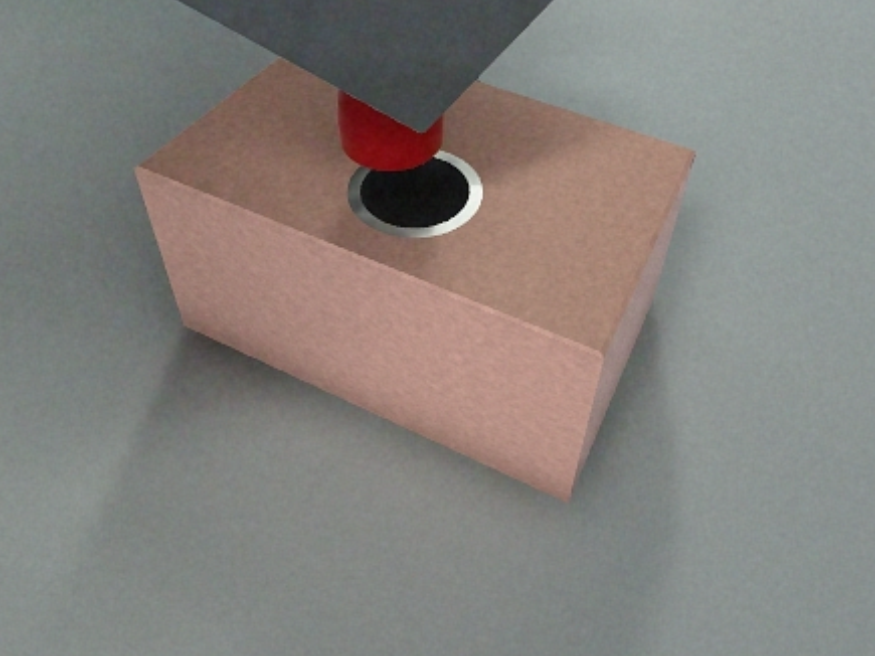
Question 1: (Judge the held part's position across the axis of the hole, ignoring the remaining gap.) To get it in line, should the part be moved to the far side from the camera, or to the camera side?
To the camera side, 1.9 mm.
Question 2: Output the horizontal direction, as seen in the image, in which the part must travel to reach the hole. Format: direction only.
right
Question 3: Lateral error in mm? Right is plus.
-3.0 mm
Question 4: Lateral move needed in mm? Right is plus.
3.0 mm
